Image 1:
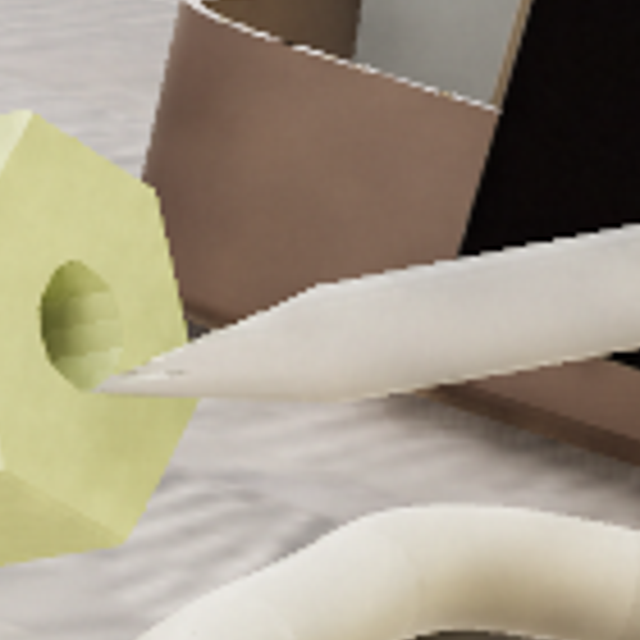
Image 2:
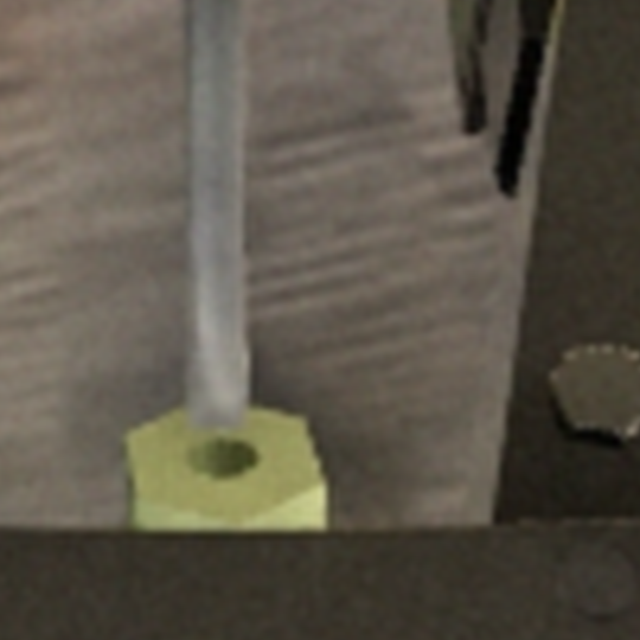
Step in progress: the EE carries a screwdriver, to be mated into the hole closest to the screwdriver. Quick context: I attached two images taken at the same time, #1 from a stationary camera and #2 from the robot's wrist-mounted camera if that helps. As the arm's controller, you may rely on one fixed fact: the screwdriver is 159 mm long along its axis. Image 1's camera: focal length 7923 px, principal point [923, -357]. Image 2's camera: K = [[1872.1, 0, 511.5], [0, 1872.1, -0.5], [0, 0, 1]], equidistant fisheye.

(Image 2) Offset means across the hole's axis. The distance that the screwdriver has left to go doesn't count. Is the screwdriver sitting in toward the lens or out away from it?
out

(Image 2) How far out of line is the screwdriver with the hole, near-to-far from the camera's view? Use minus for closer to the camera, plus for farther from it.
+3.1 mm

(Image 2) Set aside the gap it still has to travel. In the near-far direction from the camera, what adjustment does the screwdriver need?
Move it nearer the camera.
